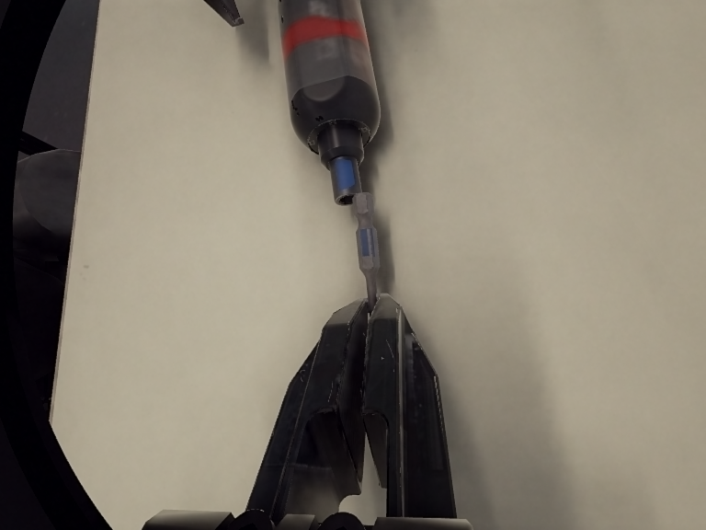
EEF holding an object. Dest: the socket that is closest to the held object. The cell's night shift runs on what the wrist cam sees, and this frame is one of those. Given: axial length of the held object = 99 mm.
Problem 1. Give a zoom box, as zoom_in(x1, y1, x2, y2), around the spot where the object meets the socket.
zoom_in(290, 160, 420, 290)
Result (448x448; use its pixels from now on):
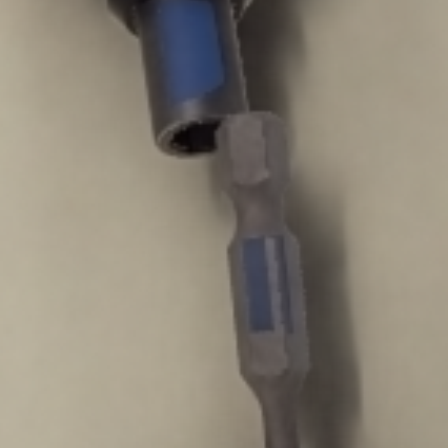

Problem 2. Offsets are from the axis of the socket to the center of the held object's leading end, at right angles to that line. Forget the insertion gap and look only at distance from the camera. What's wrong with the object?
Too close to the camera.

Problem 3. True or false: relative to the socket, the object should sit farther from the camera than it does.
True

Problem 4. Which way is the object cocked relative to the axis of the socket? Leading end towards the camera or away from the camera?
Towards

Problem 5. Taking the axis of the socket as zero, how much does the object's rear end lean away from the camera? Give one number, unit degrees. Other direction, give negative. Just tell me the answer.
11

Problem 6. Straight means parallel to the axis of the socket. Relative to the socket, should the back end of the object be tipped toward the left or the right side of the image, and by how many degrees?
Toward the right side, 3 degrees

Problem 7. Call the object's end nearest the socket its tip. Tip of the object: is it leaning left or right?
Right.

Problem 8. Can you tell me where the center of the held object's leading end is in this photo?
x=248, y=117

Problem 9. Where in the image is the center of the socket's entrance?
x=203, y=138

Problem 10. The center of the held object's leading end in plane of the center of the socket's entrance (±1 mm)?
Yes

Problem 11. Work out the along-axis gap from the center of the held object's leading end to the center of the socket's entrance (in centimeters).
0.08

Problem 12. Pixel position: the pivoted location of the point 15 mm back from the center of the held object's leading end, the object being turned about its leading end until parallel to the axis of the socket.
x=272, y=260

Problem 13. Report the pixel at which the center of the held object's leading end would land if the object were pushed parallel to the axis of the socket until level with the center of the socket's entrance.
x=247, y=110
